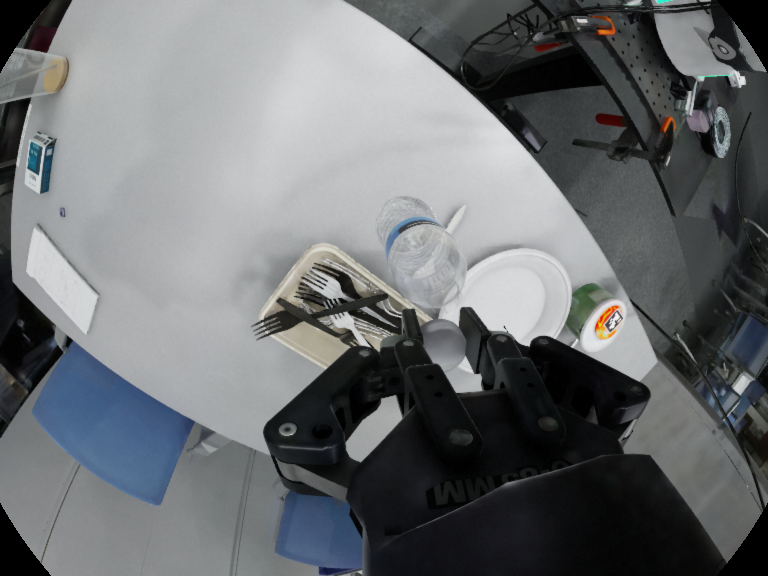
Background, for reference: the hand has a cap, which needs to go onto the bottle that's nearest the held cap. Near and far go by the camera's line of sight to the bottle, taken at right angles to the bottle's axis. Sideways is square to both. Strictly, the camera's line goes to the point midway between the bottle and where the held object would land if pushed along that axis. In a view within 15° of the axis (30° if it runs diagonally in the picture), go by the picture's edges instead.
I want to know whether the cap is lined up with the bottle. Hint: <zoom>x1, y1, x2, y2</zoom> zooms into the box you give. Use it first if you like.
<zoom>340, 250, 480, 390</zoom>
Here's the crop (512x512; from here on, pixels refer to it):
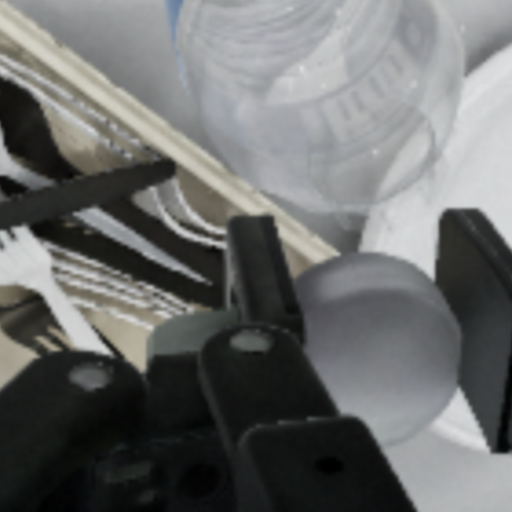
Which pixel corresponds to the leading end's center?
(354, 333)
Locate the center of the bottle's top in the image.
(385, 181)
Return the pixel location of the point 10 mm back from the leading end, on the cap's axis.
(368, 368)
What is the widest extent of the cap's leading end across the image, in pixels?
191 px
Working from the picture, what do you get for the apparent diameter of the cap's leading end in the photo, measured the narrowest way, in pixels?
158 px
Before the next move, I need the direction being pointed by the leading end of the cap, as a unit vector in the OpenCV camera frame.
[-0.05, -0.36, 0.93]
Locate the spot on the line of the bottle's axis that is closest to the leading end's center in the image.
(444, 296)
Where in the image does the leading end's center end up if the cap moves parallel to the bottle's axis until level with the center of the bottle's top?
(308, 213)
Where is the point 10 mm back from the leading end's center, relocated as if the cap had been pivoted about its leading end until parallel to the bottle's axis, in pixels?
(369, 374)
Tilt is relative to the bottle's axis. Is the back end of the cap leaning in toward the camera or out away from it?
toward
